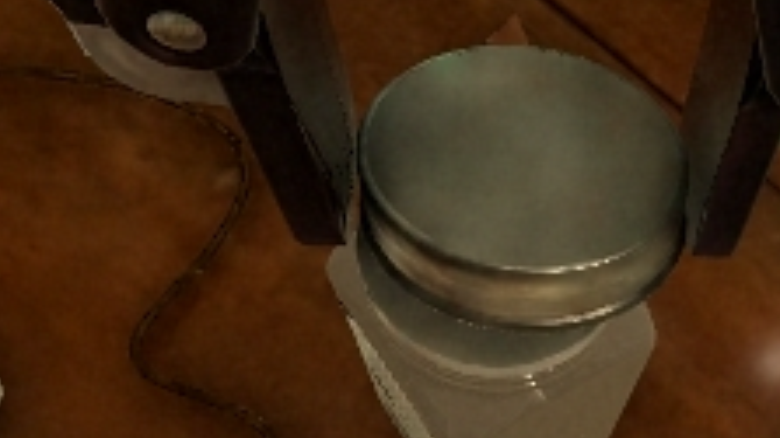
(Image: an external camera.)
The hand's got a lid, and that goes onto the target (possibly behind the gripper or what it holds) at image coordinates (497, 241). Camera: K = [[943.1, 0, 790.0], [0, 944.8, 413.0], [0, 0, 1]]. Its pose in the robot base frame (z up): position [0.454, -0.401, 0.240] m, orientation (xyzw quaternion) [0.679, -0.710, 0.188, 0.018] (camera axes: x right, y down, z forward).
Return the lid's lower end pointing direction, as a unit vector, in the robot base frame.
[-0.30, -0.02, -0.95]
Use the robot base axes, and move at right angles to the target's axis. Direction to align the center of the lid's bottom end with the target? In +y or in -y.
+y
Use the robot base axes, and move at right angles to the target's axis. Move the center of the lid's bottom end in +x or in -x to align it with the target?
-x
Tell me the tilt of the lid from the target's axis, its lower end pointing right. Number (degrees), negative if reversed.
1
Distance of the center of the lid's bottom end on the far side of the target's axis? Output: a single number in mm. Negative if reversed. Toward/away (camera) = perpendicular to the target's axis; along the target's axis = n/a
1.7
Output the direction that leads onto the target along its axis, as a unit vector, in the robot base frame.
[0.00, 0.00, -1.00]
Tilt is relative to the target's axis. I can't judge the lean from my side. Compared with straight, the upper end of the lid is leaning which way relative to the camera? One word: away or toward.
away
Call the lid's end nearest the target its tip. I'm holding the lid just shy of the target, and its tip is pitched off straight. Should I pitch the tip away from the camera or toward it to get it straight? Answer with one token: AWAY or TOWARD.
AWAY
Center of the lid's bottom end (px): (530, 208)
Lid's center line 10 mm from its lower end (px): (530, 155)
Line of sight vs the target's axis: 24 degrees
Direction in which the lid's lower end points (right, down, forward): [-0.23, 0.53, 0.82]
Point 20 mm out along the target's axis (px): (495, 177)
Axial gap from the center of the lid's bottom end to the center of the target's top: 8.2 mm
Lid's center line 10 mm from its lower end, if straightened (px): (532, 174)
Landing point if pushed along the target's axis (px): (528, 232)
